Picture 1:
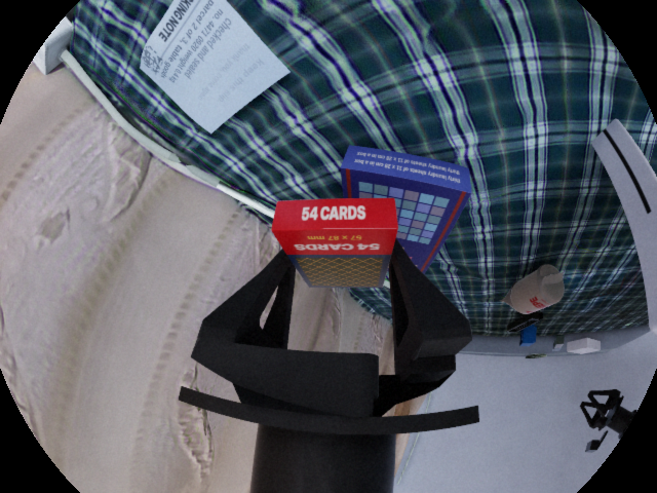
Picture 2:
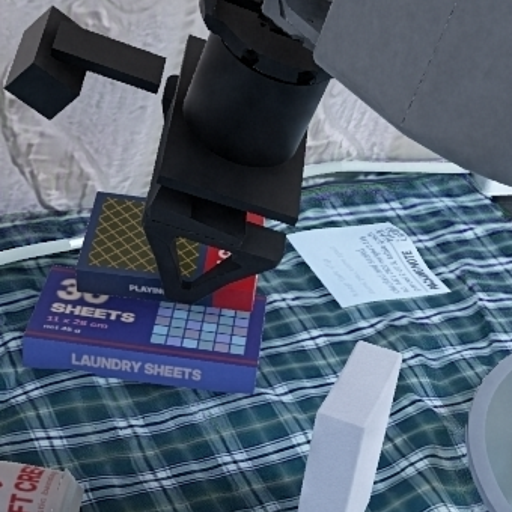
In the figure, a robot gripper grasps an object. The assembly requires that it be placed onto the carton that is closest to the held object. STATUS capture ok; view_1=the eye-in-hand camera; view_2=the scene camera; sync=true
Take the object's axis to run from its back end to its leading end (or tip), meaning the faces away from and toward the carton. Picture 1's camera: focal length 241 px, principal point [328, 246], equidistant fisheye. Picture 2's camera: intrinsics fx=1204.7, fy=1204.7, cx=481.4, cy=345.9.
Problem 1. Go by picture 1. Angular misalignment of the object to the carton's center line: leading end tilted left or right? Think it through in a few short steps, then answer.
Leading end at [341, 241]
10 mm back along its center line: [341, 255]
If it were straight, that would be at [337, 254]
The difference has a component of 3.8 px right
At about 1.59 px/mm, that's 3.8 / 1.59 = 2.4 mm
Its back end leans asin(2.4 / 10) = 14° that way, so its leading end points left
Final answer: Left

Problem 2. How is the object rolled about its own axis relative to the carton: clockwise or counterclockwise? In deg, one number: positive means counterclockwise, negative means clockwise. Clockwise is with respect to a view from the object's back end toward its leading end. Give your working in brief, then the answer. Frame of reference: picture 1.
Across its leading end, its midline runs from [297, 241] to [387, 240]
Matched to the carton, that would run from [297, 241] to [387, 240]
So it's rolled about 0°
Final answer: 0

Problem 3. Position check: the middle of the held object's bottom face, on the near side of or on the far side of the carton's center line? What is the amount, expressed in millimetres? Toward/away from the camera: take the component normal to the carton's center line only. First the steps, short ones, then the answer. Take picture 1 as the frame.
Picture 1: leading end at [341, 241], carton at [393, 239]
Picture 2: leading end at [173, 262], carton at [152, 314]
Let g be the gap along the axis, d the offset away from picture 1's camera, and s the offset to the right in picture 1
s ≈ -32.9 mm
In picture 1 it looks 7.5 mm out along the axis: 0.86 g + 0.51 d + 0.06 s = 7.5
In picture 2 it looks 8.9 mm across the axis (right is positive): -0.98 d - 0.2 s = 8.9
Solving: g = 12.4 mm, d = -2.4 mm
Final answer: 2.4 mm to the near side

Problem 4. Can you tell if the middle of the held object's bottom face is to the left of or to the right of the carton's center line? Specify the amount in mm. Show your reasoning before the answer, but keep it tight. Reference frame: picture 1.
Leading end at [341, 241], carton at [393, 239]
Gap along the axis ≈ 12.5 mm
Pushed straight on, it lands at [346, 225]
Its miss has a component of 49.2 px left
Scale that way ≈ 1.5 px/mm
Offset = 49.2 / 1.5 = 32.8 mm
Final answer: 32.8 mm left

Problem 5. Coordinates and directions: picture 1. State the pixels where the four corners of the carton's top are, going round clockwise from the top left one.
[339, 167], [473, 193], [421, 279], [348, 263]

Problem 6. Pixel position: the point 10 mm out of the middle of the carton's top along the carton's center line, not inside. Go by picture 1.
[391, 252]

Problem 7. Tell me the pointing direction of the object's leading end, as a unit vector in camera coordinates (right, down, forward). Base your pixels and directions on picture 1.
[0.05, -0.90, 0.44]

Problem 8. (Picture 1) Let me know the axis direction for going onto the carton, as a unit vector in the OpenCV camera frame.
[0.29, -0.86, 0.42]

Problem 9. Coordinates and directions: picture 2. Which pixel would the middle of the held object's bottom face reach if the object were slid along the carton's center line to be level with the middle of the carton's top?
[171, 281]
